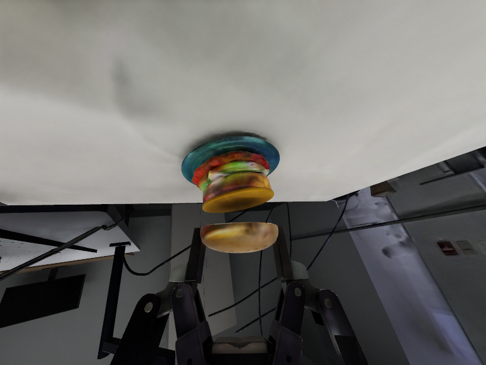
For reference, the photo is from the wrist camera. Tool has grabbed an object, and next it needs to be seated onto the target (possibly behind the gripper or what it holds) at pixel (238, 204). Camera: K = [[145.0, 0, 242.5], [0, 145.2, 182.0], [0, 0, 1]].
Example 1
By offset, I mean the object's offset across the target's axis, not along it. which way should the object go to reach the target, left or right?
right

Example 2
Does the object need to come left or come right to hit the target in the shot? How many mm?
Right, 1.5 mm

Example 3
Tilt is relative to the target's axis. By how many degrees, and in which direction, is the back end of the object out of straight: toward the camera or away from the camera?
2°, away from the camera

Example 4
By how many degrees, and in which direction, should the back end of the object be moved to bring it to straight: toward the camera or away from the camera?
2°, toward the camera

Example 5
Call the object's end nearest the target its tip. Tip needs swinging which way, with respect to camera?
Away from the camera.

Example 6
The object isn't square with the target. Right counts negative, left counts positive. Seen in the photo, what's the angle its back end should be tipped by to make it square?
-8°
